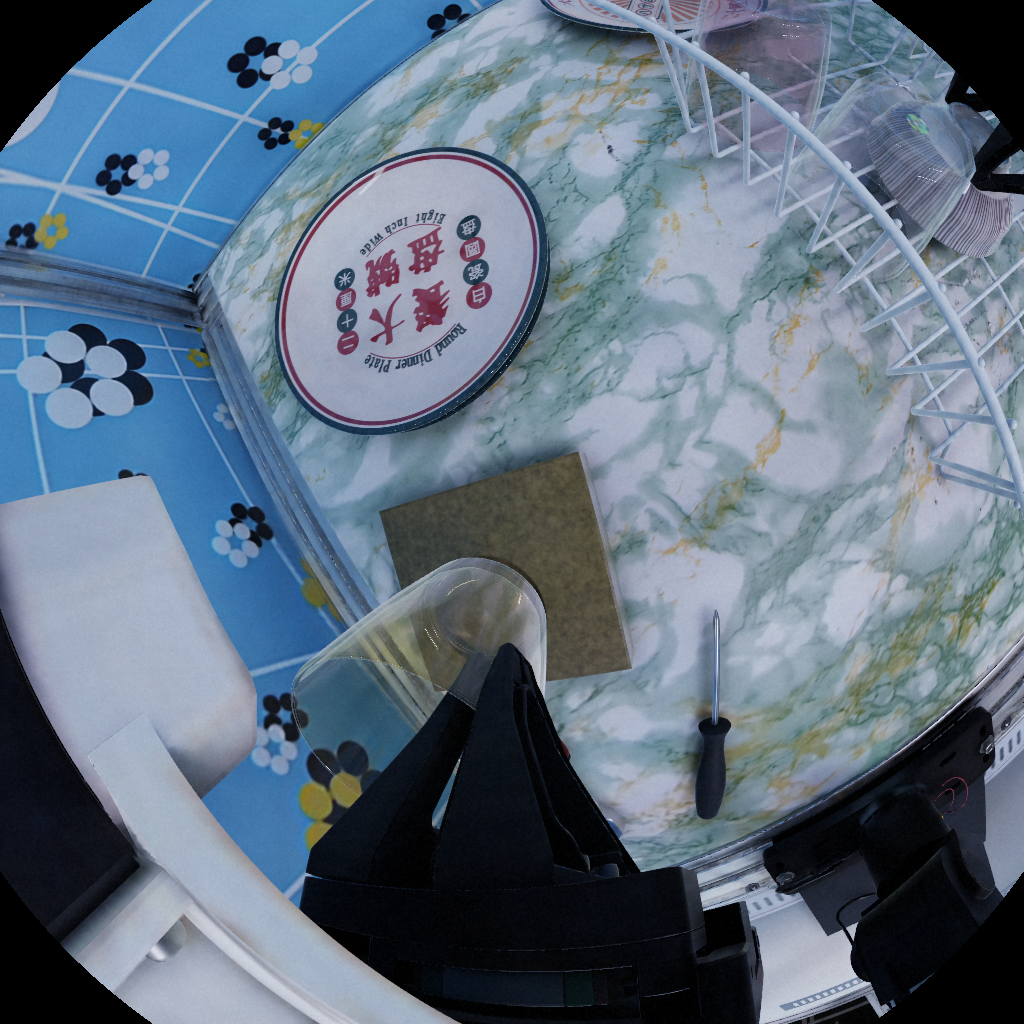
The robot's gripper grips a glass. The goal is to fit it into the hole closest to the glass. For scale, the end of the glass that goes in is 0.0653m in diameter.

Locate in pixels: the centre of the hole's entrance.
(487, 614)
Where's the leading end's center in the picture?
(482, 614)
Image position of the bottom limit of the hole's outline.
(488, 667)
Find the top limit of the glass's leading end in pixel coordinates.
(477, 556)
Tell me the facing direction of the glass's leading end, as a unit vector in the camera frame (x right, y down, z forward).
[0.22, -0.30, 0.93]
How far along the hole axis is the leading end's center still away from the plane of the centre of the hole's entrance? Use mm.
31 mm
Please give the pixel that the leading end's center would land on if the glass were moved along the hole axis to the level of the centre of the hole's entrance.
(503, 595)
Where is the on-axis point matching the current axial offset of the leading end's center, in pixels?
(465, 634)
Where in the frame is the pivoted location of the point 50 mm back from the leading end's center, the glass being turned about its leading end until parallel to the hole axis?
(434, 656)
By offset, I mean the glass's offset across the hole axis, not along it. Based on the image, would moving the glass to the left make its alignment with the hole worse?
No
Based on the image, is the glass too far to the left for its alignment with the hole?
No
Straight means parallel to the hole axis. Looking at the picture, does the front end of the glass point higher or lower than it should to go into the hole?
higher
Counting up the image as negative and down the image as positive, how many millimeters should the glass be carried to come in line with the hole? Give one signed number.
+12 mm
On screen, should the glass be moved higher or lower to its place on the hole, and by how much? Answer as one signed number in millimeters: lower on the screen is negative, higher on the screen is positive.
-12 mm
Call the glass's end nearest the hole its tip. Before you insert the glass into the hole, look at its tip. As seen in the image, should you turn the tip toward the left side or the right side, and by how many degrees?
The right side, 4.4 degrees
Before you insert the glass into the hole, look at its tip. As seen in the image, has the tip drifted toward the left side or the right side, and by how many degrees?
The left side, 4.4 degrees
